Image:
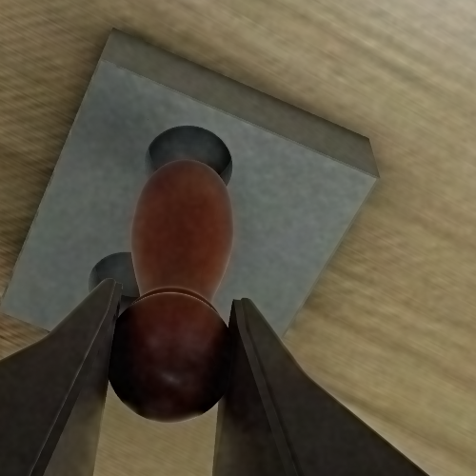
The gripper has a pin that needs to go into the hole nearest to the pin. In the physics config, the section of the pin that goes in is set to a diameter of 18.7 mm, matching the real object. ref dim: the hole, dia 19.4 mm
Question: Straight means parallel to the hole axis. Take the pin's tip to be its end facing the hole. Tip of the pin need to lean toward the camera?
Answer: Yes
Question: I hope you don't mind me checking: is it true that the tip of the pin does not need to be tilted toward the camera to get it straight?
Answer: No
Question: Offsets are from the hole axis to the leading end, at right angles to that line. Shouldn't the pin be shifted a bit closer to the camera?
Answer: No
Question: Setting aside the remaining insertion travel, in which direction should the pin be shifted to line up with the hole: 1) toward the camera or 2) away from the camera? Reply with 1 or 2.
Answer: 2
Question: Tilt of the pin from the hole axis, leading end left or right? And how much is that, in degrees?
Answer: 0 degrees
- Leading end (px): [185, 196]
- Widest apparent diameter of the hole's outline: 88 px
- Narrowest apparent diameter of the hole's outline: 79 px
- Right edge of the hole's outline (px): [232, 171]
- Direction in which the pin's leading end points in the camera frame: [0.05, -0.34, 0.94]
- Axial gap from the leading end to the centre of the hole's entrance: 17.5 mm
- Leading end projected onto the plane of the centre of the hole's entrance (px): [190, 160]
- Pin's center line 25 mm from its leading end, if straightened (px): [177, 261]
